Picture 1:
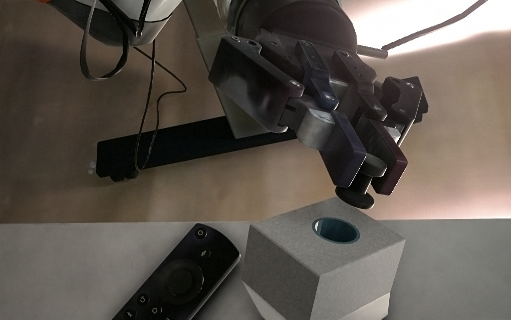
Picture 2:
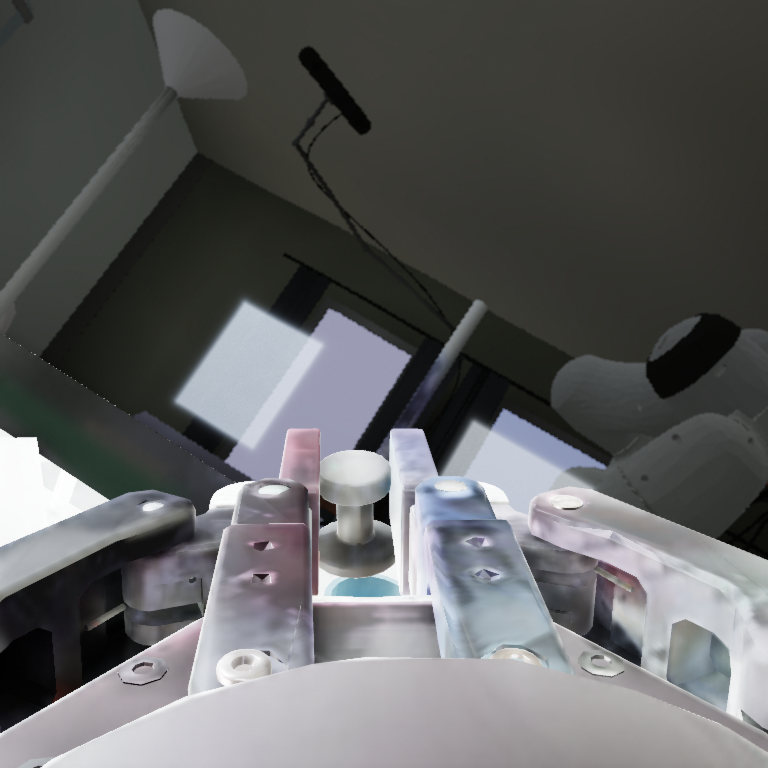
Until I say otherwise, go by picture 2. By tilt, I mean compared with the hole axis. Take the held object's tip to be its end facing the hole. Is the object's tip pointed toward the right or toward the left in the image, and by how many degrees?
Toward the right, 11°
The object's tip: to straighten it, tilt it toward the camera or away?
Toward, by 2°.
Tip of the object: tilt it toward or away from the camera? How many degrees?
Toward, 2°
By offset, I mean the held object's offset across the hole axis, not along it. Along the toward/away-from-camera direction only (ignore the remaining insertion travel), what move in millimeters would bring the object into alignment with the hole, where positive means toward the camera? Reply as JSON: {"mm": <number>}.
{"mm": -4.5}
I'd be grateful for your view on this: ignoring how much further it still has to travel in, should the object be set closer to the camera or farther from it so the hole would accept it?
farther
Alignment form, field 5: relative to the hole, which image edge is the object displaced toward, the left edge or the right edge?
Left edge
